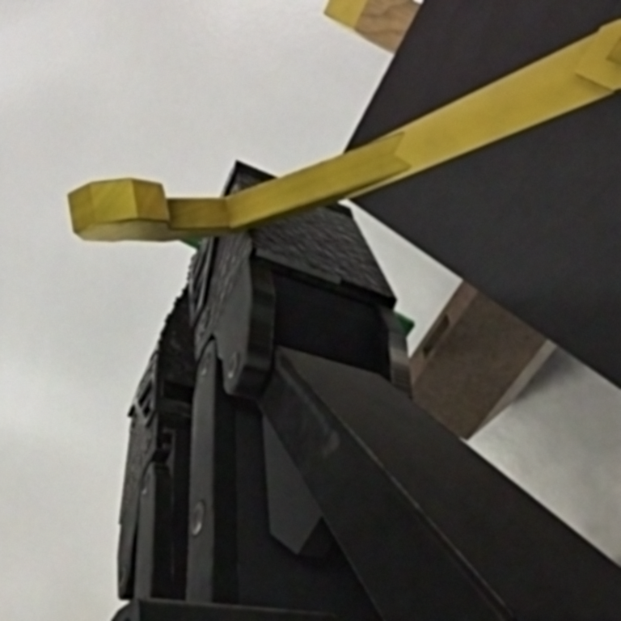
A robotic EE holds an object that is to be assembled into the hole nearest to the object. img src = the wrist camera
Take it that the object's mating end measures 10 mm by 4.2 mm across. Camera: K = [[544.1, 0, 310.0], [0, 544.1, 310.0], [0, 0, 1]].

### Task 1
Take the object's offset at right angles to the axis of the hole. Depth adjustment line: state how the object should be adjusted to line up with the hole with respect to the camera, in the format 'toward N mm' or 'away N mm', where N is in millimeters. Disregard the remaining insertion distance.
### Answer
toward 5 mm
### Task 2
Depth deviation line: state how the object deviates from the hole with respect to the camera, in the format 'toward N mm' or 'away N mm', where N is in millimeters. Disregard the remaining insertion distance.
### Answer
away 5 mm
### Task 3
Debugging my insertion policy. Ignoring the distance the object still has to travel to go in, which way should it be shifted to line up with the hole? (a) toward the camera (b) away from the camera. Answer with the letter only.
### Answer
a
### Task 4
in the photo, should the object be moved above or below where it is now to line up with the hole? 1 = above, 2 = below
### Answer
1
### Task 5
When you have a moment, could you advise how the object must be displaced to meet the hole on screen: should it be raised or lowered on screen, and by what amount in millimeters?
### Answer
Raised, 4 mm
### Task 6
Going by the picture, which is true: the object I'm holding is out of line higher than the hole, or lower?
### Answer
lower
